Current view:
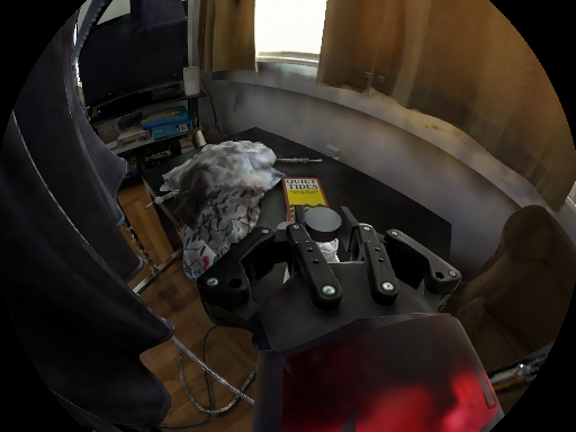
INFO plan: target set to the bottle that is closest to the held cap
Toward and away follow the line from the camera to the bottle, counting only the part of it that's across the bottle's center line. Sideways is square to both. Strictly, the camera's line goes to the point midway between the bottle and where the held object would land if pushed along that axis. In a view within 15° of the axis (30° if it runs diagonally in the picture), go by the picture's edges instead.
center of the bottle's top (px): [325, 241]
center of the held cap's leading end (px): [320, 229]
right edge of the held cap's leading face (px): [338, 234]
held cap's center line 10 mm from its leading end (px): [322, 220]
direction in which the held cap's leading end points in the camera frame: [-0.03, 0.77, 0.64]
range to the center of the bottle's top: 17.9 cm
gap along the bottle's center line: 13.9 mm
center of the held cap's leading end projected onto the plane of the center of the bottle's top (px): [317, 240]
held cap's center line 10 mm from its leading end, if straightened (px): [323, 221]
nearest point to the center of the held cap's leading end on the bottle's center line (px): [329, 231]
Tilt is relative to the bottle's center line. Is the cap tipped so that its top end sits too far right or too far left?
left
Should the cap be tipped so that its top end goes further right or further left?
right
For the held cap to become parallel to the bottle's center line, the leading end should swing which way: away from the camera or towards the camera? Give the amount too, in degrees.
away, 3°
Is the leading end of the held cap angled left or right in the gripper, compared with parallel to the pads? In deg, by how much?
0°
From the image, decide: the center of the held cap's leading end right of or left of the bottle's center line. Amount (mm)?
left, 6.9 mm
